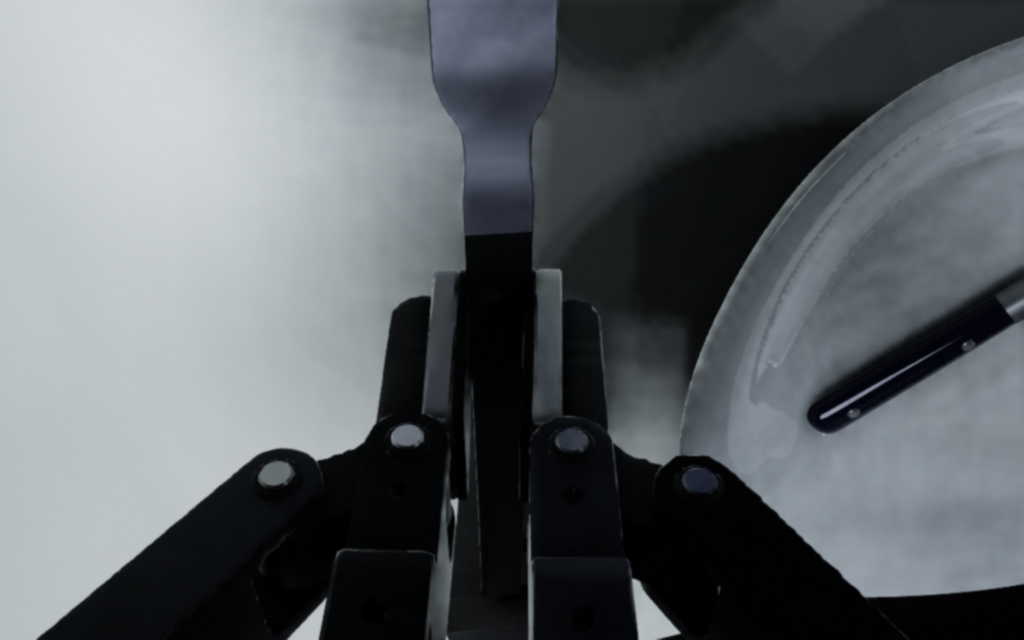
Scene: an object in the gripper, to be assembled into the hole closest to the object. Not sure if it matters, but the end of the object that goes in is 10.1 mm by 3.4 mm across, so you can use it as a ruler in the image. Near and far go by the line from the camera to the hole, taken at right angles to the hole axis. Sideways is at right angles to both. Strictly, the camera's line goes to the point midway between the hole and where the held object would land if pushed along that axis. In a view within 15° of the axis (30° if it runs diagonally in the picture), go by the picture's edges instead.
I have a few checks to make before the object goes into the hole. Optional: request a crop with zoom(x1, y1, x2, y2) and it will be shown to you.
zoom(440, 510, 570, 640)
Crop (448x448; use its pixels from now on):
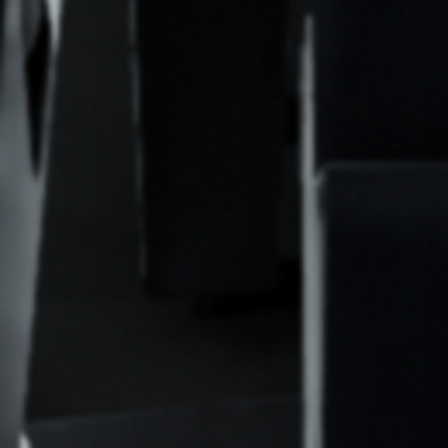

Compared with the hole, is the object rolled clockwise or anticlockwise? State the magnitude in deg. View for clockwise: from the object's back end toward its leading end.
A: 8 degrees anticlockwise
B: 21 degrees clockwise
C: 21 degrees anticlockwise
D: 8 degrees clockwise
A

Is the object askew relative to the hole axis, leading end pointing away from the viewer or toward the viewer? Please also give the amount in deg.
6 degrees away

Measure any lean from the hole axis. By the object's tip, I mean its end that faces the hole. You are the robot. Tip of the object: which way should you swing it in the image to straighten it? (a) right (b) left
a

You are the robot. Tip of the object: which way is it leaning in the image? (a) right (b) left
b

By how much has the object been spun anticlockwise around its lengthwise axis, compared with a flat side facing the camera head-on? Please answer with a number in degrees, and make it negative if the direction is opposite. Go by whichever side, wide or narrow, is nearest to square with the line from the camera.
5
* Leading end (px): [211, 289]
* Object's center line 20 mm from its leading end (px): [209, 131]
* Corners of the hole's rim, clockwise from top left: [195, 269], [336, 253], [335, 303], [192, 319]
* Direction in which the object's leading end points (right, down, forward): [0.00, 0.75, 0.67]
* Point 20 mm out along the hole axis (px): [192, 133]
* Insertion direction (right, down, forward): [0.26, 0.72, 0.64]
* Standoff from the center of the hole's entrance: 1.6 mm
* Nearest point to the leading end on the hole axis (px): [259, 274]
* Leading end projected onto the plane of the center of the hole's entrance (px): [216, 300]
